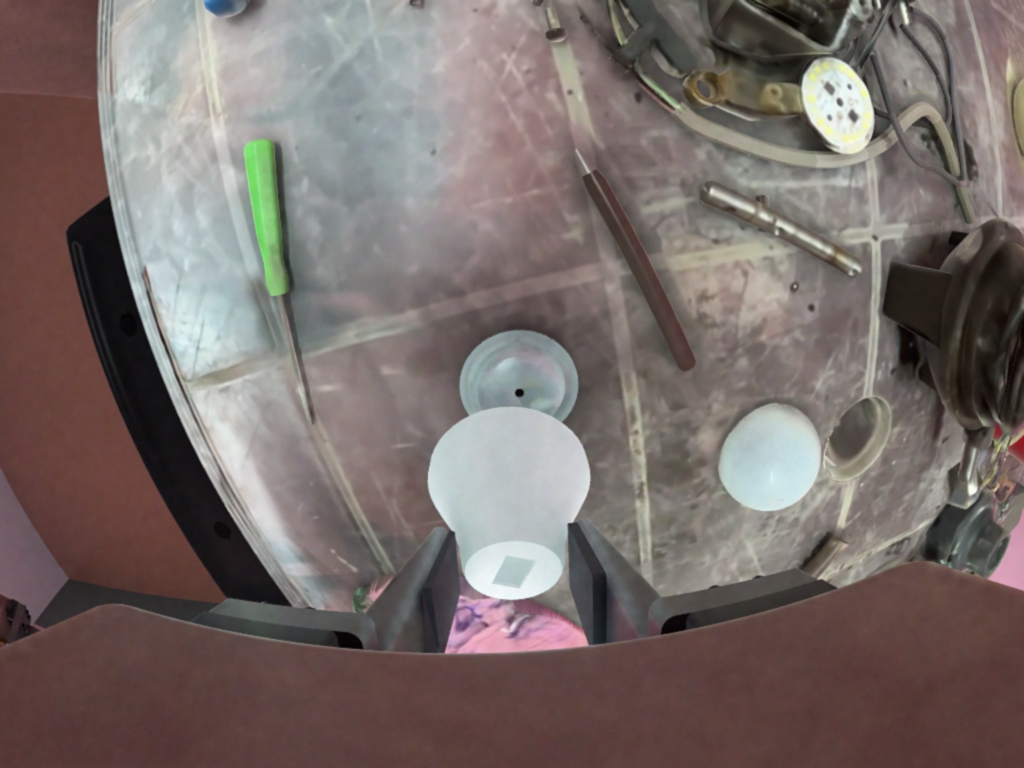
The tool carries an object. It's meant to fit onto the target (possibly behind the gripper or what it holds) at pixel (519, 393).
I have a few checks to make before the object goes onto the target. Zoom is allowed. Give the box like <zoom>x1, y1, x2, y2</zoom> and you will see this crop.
<zoom>340, 240, 650, 550</zoom>
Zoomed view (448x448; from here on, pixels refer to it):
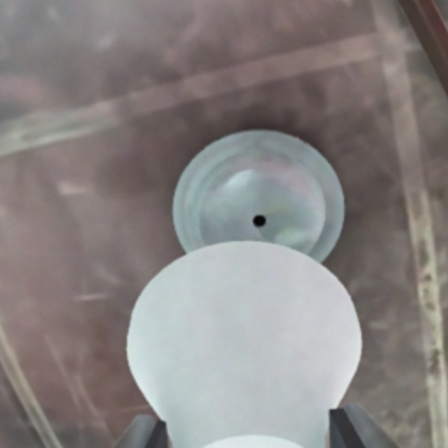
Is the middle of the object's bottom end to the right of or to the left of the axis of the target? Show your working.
Leading end at (243, 335), target at (259, 221)
Gap along the axis ≈ 30.9 mm
Pushed straight on, it lands at (243, 277)
Its miss has a component of 18.4 px to the left
Scale that way ≈ 3.43 px/mm
Offset = 18.4 / 3.43 = 5.4 mm
Final answer: left
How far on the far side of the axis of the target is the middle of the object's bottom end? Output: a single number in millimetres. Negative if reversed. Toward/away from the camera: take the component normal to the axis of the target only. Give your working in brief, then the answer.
Leading end at (243, 335), target at (259, 221)
Gap along the axis ≈ 30.9 mm
Pushed straight on, it lands at (243, 277)
Its miss has a component of 55.1 px further from the camera
Scale that way ≈ 3.06 px/mm
Offset = 55.1 / 3.06 = 18.0 mm
Final answer: 18.0
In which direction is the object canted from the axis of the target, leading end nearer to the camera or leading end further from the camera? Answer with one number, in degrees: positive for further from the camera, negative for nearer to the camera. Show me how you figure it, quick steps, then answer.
If it were straight, the object would be seen about 34° from end-on
It's seen about 39° from end-on
Its rear end leans 39 - 34 = 5° further from the camera, so its leading end points nearer to the camera
Final answer: -5
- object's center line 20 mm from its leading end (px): (246, 389)
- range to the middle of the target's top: 18.3 cm
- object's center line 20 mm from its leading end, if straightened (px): (244, 384)
